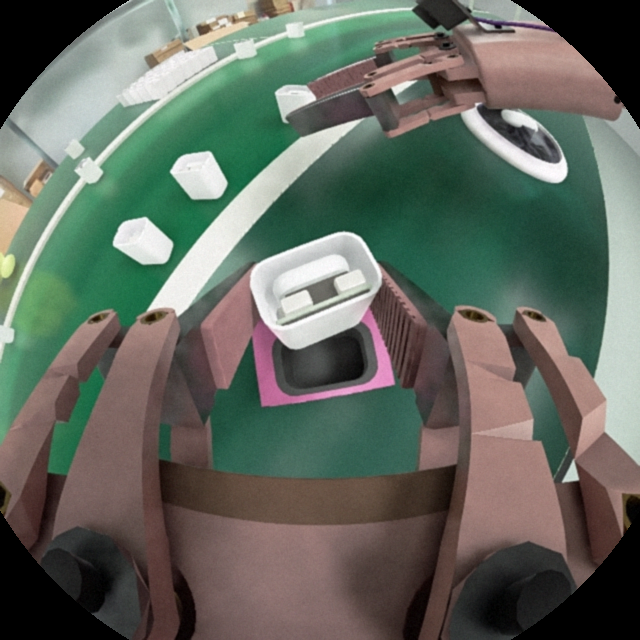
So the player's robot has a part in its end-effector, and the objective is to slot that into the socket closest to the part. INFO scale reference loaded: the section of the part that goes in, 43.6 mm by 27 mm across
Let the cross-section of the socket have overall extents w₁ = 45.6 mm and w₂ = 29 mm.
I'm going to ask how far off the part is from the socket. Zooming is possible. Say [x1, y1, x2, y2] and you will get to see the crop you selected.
[230, 220, 420, 410]
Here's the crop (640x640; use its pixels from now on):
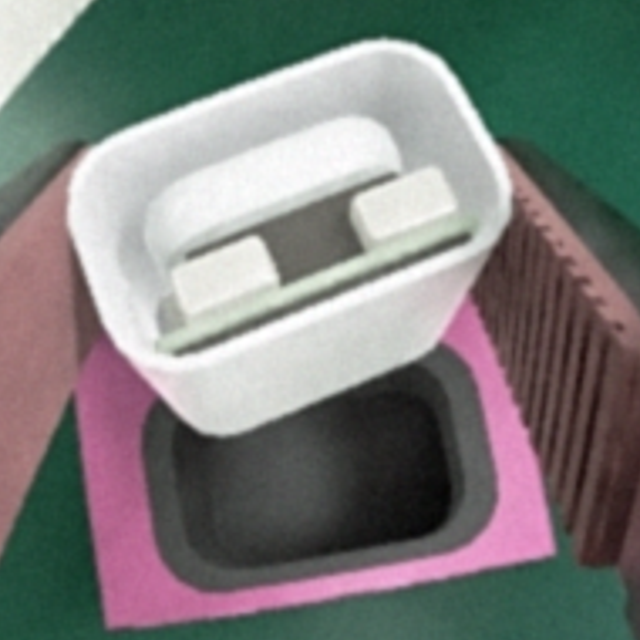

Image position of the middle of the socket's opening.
(315,465)

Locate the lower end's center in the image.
(295,318)

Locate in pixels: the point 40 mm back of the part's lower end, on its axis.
(289,212)

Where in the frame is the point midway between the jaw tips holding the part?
(292,211)

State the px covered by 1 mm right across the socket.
6.3

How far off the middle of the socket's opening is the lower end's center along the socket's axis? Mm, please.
Can't tell exactly from nearly end-on: roughly 9 to 23 mm. A side view would help.

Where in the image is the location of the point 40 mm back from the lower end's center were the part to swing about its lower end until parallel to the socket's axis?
(256,221)

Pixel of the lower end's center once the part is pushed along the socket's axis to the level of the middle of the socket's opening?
(303,336)

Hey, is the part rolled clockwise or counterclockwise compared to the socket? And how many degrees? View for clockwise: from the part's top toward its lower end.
counterclockwise, 13.2°

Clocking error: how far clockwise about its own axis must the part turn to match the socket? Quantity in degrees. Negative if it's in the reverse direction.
13.2

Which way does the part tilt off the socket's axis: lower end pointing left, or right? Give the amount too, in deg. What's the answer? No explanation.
left, 5.0°

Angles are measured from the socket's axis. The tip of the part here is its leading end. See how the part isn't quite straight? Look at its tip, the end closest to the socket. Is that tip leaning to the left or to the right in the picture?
Left

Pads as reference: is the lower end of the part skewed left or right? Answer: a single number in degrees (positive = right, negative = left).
0.1

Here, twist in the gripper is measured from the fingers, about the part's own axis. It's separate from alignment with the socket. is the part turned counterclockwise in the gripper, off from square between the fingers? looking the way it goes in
yes

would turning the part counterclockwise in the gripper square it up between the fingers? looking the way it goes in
no

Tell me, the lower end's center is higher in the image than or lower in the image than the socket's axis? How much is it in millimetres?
higher, 21.0 mm

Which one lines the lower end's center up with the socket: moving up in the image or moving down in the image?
down

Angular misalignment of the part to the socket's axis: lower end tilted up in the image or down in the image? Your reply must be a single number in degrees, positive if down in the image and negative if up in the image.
1.3

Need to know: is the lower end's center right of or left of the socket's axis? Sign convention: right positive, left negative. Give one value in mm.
-2.0

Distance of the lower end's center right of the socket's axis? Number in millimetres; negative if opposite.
-2.0
